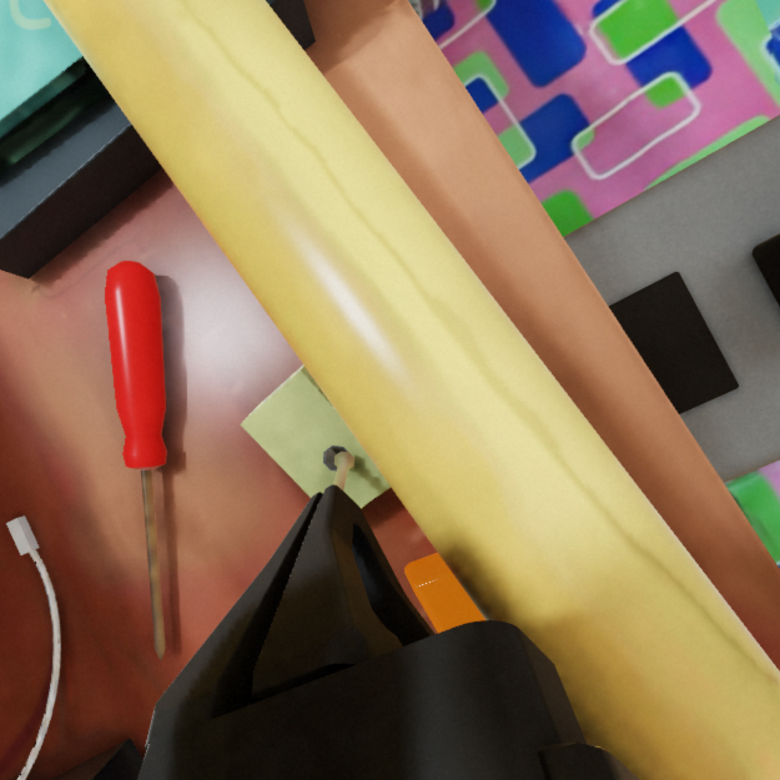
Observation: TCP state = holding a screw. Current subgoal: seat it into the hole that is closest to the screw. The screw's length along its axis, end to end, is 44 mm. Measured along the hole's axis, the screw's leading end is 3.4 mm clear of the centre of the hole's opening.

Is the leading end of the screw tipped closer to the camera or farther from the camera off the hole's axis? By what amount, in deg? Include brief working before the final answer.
If it were straight, the screw would be seen about 24° from end-on
It's seen about 29° from end-on
Its back end leans 29 - 24 = 5° farther from the camera, so its leading end points closer to the camera
Answer: Closer, 5°

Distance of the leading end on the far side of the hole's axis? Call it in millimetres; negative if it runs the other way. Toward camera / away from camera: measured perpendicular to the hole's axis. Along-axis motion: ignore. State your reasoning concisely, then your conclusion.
Leading end at (344, 459), hole at (336, 458)
Gap along the axis ≈ 3.4 mm
Pushed straight in, it lands at (345, 455)
Its miss has a component of 4.9 px closer to the camera
Scale that way ≈ 2.39 px/mm
Offset = 4.9 / 2.39 = 2.1 mm
Answer: -2.1
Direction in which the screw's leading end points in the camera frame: [0.15, -0.46, 0.87]
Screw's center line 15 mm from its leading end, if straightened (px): (340, 476)
